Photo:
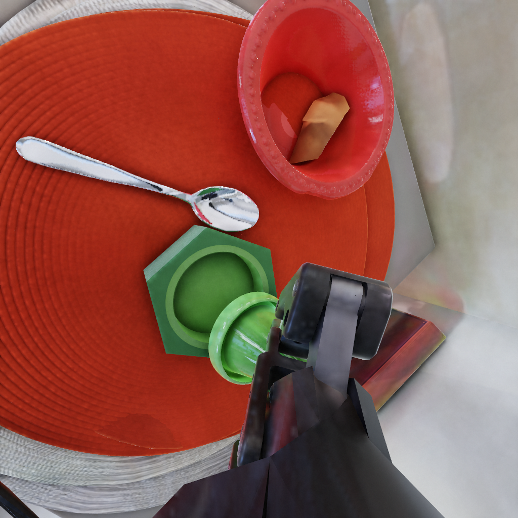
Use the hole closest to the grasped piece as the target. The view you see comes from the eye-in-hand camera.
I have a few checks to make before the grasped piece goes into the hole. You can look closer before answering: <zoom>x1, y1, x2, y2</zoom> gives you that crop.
<zoom>130, 200, 360, 430</zoom>
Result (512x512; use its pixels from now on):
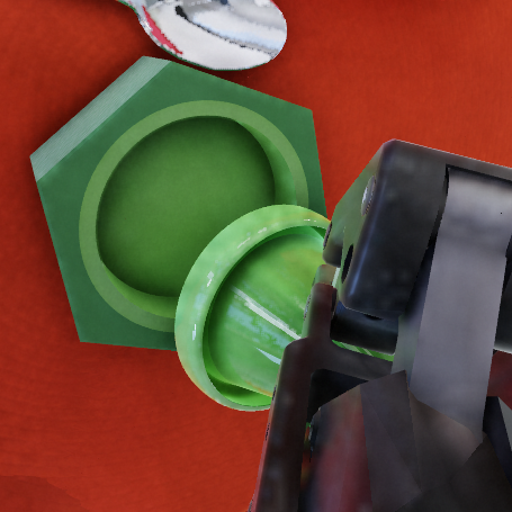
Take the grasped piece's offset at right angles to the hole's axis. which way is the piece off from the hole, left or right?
right
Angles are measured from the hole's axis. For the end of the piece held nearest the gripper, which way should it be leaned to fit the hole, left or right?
left
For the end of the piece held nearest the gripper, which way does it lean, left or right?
right
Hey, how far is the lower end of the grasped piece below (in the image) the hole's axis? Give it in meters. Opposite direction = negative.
0.0292
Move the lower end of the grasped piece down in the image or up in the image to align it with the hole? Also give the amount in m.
up, 0.0292 m
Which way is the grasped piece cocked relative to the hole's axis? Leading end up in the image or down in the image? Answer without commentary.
up
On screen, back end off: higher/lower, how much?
Lower, 2.4°
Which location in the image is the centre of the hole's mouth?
[203, 219]
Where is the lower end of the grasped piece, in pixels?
[265, 300]
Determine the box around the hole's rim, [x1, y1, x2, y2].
[96, 115, 296, 318]
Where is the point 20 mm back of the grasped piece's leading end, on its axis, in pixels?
[299, 326]
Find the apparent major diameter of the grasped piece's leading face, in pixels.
208 px
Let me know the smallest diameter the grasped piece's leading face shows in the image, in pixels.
149 px
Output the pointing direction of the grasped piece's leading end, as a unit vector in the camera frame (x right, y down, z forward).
[-0.57, -0.18, 0.80]
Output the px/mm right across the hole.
2.8
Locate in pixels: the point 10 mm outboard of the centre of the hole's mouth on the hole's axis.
[213, 228]
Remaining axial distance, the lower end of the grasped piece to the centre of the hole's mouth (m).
0.0106 m
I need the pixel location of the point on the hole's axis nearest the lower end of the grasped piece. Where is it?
[213, 228]
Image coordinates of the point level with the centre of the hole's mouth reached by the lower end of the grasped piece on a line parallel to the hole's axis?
[253, 288]
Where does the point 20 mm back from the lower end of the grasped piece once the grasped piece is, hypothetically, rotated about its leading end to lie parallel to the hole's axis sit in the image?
[291, 326]
